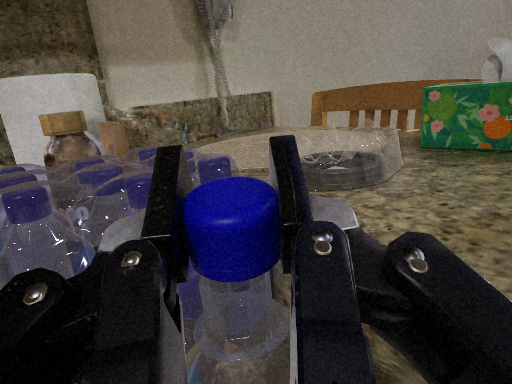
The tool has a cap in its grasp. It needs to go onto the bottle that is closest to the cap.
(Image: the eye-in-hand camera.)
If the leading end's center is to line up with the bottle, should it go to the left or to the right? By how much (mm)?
left, 2 mm
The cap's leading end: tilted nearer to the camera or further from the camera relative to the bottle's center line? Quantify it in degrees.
further, 10°
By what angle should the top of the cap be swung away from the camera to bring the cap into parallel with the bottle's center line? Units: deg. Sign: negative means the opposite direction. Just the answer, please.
10
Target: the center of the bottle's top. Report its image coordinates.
(234, 273)
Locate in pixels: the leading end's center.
(236, 250)
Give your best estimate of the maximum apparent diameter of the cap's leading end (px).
93 px
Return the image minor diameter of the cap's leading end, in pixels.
57 px
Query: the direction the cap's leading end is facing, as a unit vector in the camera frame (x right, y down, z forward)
[0.09, 0.88, 0.46]
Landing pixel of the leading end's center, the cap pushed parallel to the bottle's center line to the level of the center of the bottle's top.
(239, 273)
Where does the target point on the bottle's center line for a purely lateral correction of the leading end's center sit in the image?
(231, 251)
